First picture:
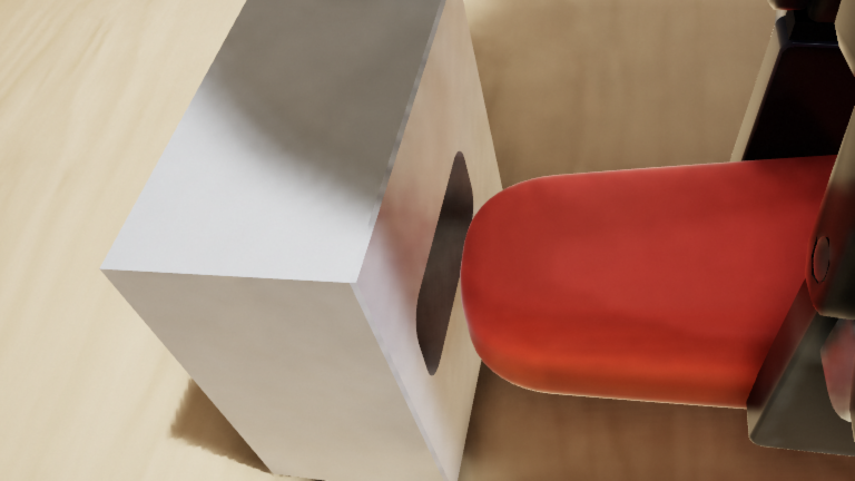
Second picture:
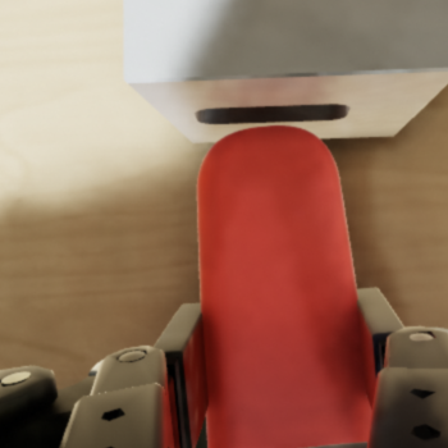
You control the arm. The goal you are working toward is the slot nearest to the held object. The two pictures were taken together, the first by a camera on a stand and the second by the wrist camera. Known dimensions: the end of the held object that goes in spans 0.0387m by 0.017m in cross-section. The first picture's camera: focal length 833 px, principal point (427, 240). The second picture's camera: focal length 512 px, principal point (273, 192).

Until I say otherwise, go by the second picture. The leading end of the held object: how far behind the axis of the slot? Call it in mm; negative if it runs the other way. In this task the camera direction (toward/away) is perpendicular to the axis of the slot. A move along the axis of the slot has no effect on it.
2
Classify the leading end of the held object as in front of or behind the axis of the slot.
behind
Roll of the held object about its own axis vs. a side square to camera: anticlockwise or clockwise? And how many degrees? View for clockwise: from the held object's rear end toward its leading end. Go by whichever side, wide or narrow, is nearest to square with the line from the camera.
anticlockwise, 3°
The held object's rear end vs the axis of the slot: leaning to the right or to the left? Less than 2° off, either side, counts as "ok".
right
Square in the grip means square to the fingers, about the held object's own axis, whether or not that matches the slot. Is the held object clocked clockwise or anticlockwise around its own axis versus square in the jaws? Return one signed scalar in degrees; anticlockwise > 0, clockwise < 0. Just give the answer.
1
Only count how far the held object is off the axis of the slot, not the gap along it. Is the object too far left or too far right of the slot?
left
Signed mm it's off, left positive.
2 mm
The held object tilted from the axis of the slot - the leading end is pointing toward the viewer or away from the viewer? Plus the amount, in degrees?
0°
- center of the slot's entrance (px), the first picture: (447, 258)
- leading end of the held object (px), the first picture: (466, 278)
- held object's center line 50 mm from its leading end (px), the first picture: (781, 276)
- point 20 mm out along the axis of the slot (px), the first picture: (564, 263)
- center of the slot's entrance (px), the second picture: (271, 114)
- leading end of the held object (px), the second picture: (263, 130)
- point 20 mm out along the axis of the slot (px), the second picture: (273, 191)
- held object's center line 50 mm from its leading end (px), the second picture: (281, 323)
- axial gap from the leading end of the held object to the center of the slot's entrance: 3 mm
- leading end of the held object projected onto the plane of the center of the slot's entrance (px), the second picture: (262, 117)
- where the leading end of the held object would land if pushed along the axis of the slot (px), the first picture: (447, 277)
